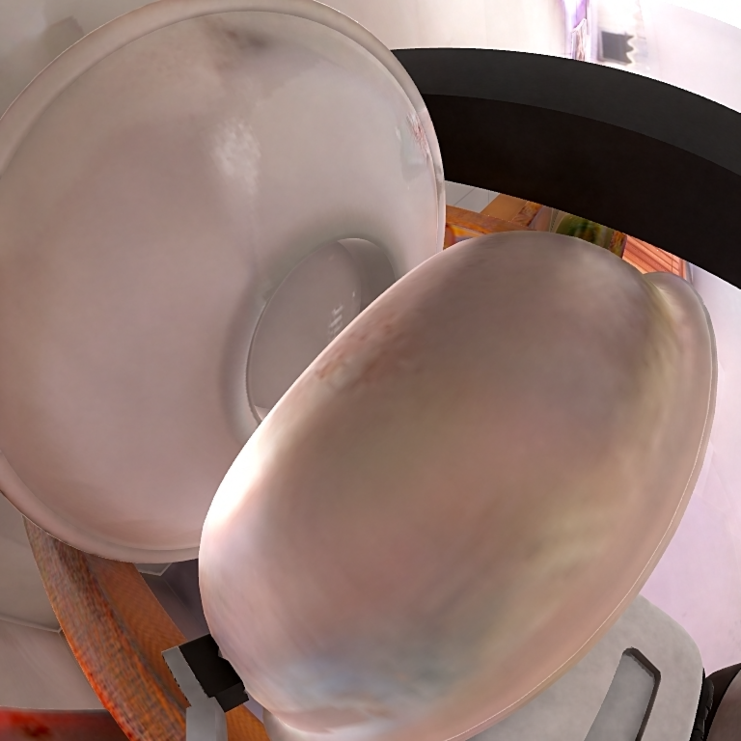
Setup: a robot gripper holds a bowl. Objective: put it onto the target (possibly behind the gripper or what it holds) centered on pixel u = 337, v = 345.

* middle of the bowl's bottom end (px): [346, 397]
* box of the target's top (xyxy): [233, 220, 407, 452]
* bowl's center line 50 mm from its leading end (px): [435, 476]
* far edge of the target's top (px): [383, 375]
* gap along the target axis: 38.8 mm
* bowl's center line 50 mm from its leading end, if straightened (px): [449, 457]
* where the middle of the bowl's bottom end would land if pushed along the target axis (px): [285, 360]
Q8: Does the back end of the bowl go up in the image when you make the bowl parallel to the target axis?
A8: yes
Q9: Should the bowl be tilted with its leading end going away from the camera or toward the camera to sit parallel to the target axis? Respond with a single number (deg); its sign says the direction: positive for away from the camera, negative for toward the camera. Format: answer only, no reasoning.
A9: 19.8
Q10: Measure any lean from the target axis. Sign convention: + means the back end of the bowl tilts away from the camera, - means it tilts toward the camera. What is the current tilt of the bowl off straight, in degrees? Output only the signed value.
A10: +19.8
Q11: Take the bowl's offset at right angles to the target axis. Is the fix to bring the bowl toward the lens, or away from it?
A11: Away from the lens, 32.3 mm.
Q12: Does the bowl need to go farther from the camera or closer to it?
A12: Farther from the camera, by 32.3 mm.
